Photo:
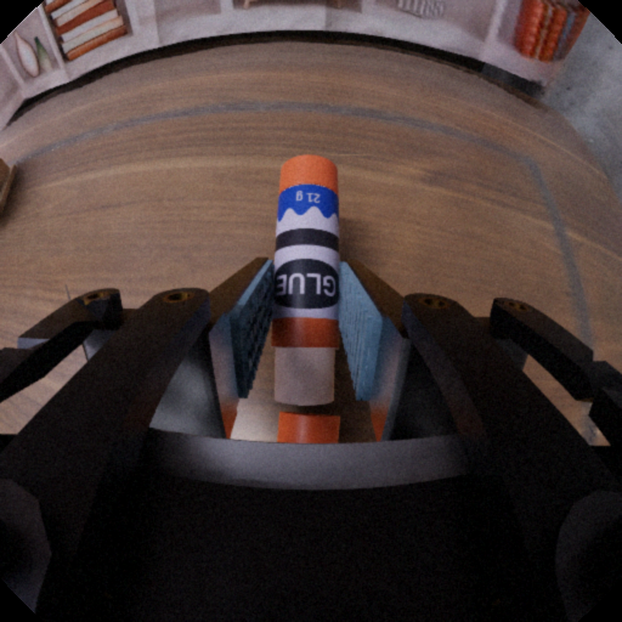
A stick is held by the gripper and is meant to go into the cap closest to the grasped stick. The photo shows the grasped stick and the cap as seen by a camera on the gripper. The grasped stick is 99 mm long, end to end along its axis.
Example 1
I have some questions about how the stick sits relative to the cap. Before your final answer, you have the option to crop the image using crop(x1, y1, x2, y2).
crop(160, 160, 460, 460)
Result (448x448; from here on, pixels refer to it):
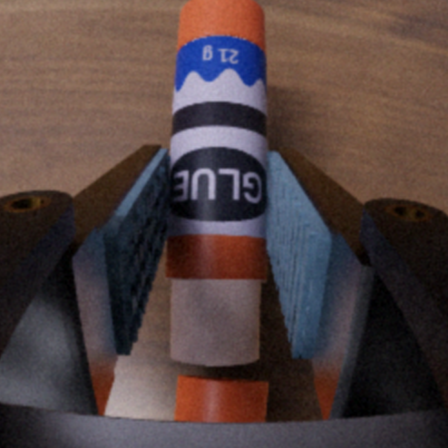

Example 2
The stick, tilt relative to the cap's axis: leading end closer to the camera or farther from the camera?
farther

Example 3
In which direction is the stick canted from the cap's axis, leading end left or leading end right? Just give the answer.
right

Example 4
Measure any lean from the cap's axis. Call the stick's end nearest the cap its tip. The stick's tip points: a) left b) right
b
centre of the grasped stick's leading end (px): (214, 357)
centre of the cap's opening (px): (223, 379)
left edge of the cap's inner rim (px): (182, 375)
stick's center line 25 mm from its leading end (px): (216, 261)
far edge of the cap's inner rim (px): (223, 377)
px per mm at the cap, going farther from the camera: 0.1
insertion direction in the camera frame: [-0.09, 0.94, -0.32]
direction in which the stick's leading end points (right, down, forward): [-0.02, 0.99, -0.13]
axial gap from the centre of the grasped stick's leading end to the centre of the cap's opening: 6.0 mm
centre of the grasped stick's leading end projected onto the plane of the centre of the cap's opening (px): (212, 379)
